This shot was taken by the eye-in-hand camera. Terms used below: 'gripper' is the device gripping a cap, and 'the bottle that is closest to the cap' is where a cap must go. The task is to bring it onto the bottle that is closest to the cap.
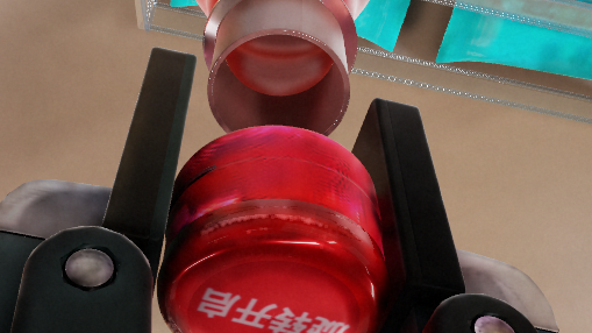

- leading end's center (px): (273, 204)
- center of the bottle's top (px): (278, 95)
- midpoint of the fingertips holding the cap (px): (271, 134)
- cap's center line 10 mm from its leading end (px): (273, 258)
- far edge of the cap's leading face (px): (270, 271)
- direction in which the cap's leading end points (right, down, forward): [0.03, -0.63, 0.78]
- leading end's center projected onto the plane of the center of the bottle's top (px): (276, 111)
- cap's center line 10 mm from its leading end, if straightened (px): (271, 253)
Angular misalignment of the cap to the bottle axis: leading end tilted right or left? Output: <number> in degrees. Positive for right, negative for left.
-1.5
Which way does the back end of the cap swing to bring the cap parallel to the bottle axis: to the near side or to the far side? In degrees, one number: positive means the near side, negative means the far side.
5.0
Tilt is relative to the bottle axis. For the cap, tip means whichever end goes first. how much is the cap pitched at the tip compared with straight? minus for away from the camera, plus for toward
+5.0°
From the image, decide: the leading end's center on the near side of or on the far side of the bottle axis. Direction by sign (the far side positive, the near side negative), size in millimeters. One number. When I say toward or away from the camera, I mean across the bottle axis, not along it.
3
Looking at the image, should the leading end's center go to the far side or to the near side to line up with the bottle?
near side
